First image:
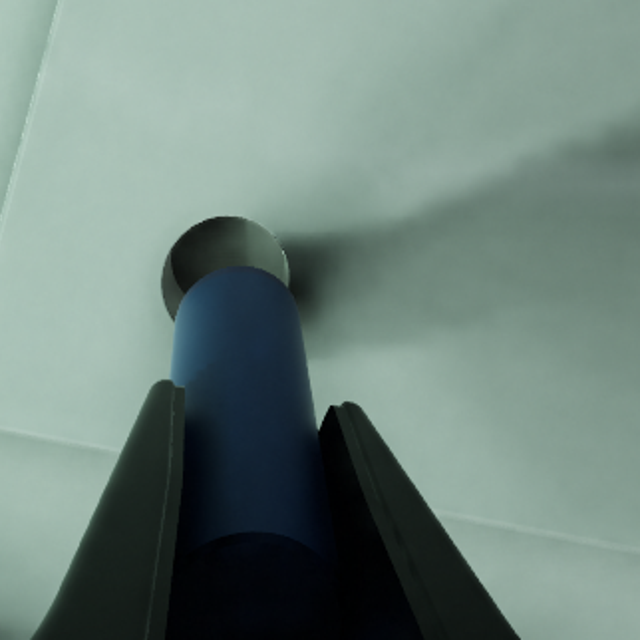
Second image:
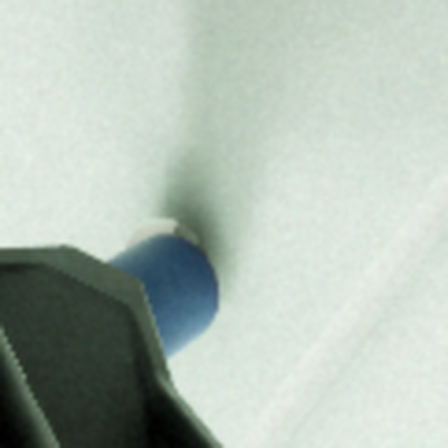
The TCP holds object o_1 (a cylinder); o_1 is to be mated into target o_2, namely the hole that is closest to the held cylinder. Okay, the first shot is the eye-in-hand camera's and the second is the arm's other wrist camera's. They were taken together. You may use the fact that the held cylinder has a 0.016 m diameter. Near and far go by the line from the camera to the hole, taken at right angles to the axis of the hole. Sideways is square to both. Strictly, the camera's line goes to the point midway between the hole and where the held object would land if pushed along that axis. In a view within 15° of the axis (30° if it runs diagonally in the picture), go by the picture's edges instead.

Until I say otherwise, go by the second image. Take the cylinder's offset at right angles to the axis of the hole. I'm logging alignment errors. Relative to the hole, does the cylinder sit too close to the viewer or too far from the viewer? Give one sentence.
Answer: It sits too close to the viewer.
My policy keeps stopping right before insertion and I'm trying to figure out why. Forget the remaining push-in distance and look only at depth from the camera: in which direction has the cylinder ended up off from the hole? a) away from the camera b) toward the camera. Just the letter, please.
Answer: b
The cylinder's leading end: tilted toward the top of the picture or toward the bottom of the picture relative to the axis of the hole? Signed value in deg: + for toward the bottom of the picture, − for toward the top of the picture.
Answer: -6
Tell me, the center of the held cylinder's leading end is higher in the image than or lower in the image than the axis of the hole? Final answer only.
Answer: lower
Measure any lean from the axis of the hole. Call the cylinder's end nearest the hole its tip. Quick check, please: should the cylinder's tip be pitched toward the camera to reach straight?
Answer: Yes
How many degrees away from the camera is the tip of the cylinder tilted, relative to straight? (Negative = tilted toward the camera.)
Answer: 8°
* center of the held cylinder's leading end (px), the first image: (237, 324)
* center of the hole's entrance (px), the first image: (225, 280)
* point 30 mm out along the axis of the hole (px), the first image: (218, 360)
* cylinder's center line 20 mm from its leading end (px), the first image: (240, 414)
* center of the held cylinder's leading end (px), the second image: (171, 287)
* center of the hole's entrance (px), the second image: (166, 274)
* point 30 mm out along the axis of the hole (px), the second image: (46, 315)
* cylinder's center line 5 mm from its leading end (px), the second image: (158, 296)
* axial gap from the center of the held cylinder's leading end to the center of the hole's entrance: 5.2 mm
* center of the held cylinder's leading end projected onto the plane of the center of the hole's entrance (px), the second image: (190, 280)
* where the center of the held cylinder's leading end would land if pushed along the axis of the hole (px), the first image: (238, 311)
